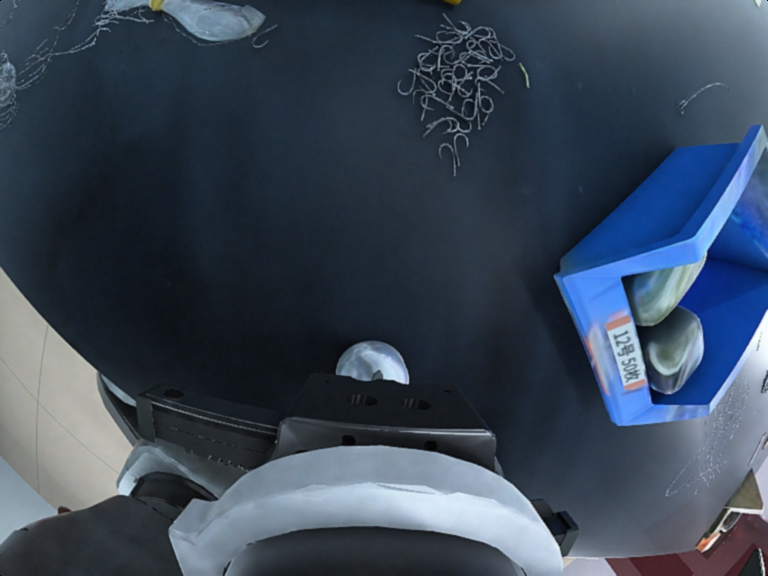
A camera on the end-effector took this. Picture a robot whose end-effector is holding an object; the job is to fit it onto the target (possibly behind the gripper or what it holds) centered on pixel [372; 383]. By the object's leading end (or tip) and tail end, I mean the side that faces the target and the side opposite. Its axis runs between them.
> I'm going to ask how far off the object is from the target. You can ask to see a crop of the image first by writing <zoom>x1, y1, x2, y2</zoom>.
<zoom>320, 320, 460, 460</zoom>
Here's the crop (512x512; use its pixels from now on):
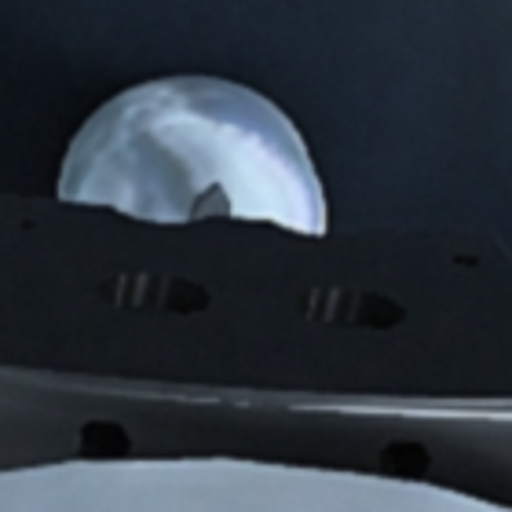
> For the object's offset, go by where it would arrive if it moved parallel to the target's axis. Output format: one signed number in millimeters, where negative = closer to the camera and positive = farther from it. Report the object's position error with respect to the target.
-2.5
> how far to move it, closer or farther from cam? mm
farther, 2.5 mm
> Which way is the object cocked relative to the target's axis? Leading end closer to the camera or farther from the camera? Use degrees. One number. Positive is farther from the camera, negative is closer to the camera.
1
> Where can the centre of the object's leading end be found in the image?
(200, 243)
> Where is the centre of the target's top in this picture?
(193, 233)
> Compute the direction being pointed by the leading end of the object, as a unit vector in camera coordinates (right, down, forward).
[0.01, -0.21, 0.98]
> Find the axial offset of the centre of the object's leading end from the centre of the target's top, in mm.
7.6
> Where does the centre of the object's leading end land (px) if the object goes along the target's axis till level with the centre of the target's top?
(195, 216)
